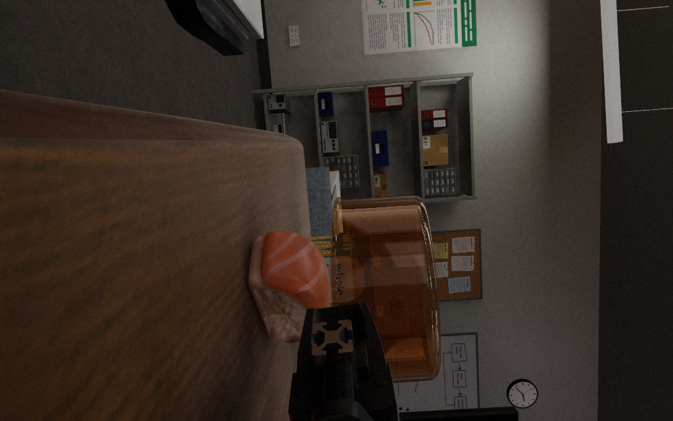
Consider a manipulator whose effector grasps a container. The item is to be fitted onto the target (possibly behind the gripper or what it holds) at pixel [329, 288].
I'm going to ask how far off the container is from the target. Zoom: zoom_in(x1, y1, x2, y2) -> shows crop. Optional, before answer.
zoom_in(180, 81, 520, 421)
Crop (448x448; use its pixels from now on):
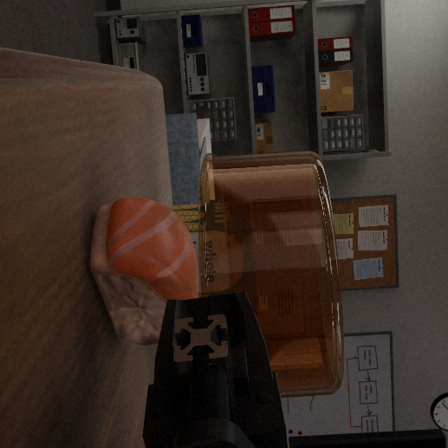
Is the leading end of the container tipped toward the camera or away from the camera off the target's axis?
away
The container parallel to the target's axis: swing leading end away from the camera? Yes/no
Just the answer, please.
no
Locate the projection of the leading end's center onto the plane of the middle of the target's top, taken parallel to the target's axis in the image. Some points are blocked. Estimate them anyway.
(197, 275)
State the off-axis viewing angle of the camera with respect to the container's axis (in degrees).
83 degrees
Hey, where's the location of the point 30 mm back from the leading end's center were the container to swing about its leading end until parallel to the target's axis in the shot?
(303, 268)
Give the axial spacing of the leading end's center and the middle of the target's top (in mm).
7 mm
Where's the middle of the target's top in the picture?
(197, 274)
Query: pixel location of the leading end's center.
(217, 274)
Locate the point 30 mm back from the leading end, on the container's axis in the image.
(303, 268)
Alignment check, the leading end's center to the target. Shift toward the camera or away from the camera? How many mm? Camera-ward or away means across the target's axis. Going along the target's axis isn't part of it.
Can't tell exactly from this view: probably between 8 mm toward and 15 mm away. A closer look or another angle would help.
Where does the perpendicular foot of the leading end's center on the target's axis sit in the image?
(216, 272)
